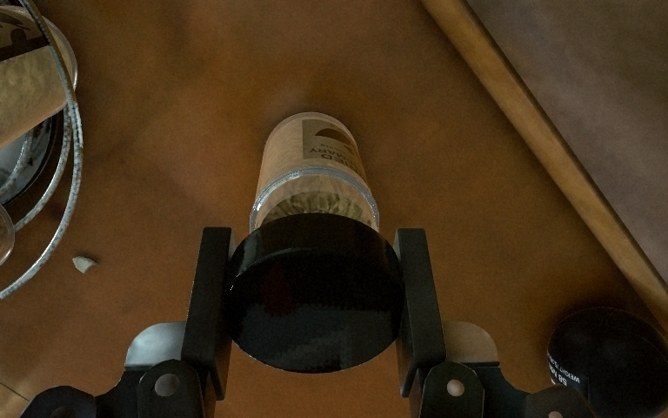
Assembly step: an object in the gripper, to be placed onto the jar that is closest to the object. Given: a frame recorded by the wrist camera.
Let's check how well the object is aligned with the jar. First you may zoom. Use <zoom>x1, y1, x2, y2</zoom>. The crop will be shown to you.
<zoom>120, 28, 510, 418</zoom>
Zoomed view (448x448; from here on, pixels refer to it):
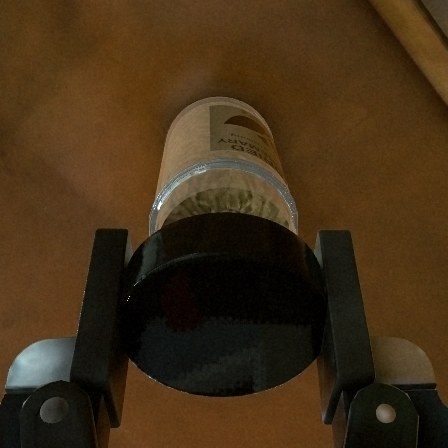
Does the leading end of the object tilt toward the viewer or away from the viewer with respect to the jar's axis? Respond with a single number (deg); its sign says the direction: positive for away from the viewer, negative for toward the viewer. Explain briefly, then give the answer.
If it were straight, the object would be seen about 31° from end-on
It's seen about 44° from end-on
Its tail end leans 44 - 31 = 13° away from the viewer, so its leading end points toward the viewer
Answer: -13
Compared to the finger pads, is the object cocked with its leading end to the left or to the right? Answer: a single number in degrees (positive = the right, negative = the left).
0
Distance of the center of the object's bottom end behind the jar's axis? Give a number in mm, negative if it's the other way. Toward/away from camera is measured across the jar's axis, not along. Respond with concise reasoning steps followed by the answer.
Leading end at [223, 290], jar at [225, 250]
Gap along the axis ≈ 32.3 mm
Pushed straight on, it lands at [220, 227]
Its miss has a component of 23.8 px toward the viewer
Scale that way ≈ 3.29 px/mm
Offset = 23.8 / 3.29 = 7.2 mm
Answer: -7.2
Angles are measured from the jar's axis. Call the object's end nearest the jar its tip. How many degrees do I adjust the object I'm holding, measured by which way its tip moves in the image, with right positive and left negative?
-2°
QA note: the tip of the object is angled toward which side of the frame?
Right
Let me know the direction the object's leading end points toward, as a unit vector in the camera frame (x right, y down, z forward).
[-0.03, -0.60, 0.80]
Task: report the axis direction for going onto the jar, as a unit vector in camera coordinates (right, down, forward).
[-0.06, -0.41, 0.91]
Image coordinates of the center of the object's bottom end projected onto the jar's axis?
[230, 317]
